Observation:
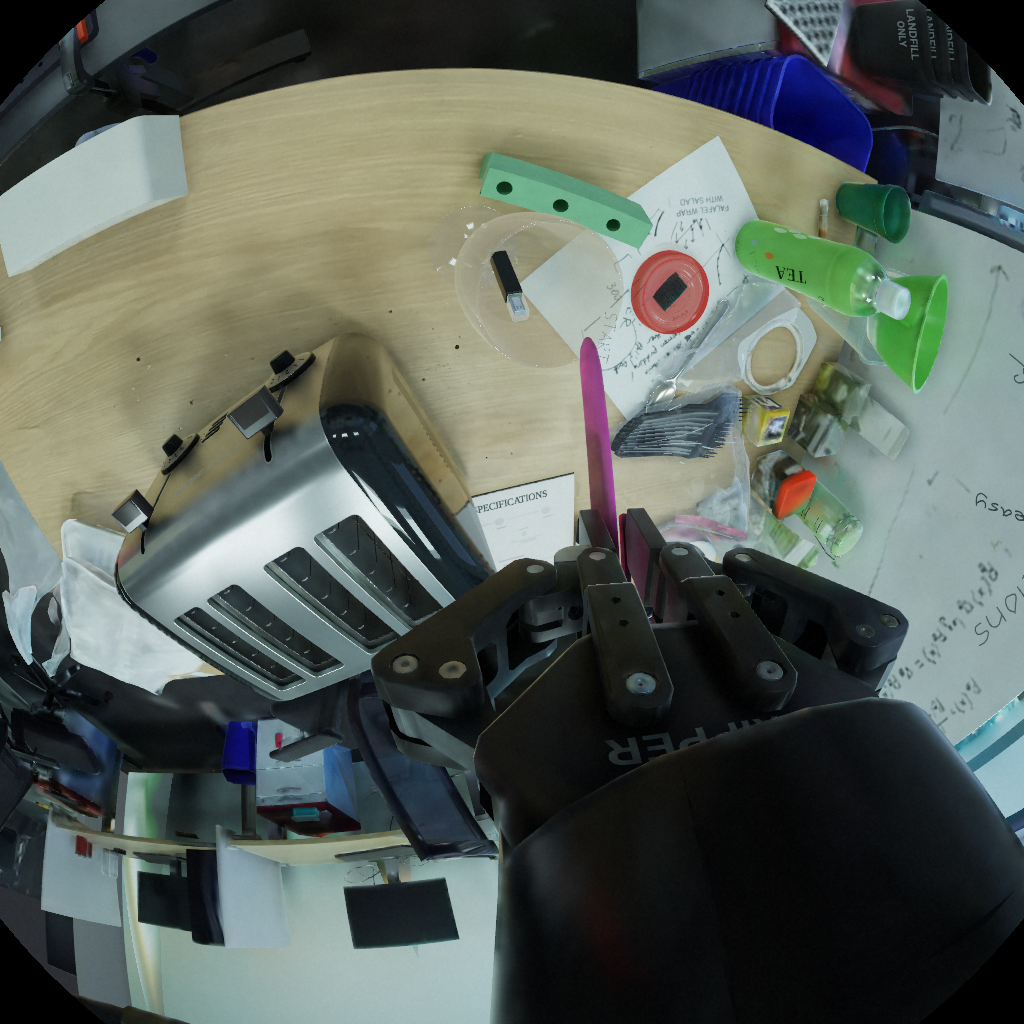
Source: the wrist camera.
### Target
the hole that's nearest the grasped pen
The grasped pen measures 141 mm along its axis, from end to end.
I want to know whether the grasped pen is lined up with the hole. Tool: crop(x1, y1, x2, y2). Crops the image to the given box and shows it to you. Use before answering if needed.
crop(390, 80, 680, 370)
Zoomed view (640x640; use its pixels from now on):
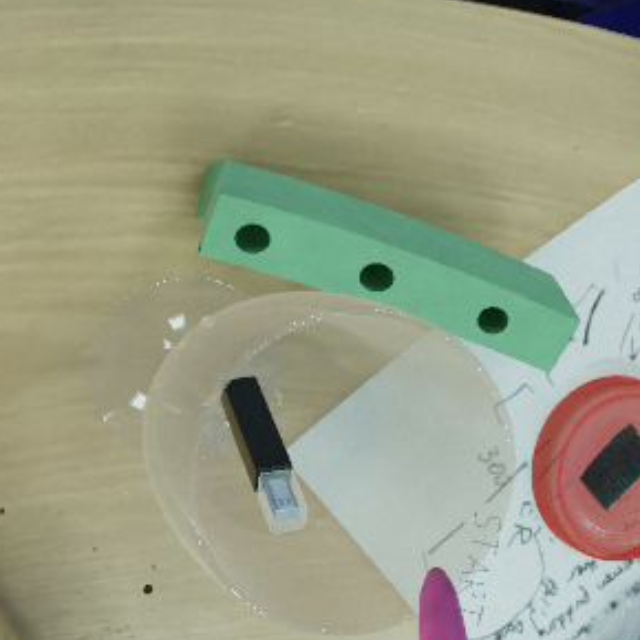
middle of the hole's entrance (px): [376, 277]
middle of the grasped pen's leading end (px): [435, 568]
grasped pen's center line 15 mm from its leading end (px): [442, 624]
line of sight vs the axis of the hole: 22 deg
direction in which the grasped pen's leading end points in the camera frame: [-0.01, -0.96, 0.29]
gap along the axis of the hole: 166.5 mm
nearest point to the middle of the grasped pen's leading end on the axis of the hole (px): [436, 560]
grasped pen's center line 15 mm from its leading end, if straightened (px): [443, 613]
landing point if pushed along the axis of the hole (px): [376, 283]

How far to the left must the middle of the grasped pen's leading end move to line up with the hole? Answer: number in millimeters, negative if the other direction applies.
-0.4

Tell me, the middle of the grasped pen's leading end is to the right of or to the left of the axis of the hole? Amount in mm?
left, 0.4 mm

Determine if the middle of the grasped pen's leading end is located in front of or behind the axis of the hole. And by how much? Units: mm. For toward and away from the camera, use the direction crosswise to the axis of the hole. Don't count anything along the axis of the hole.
behind, 2.1 mm

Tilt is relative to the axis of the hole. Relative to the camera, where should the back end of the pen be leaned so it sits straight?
Toward the camera

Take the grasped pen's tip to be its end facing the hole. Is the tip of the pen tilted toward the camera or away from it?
toward
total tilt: 13 deg
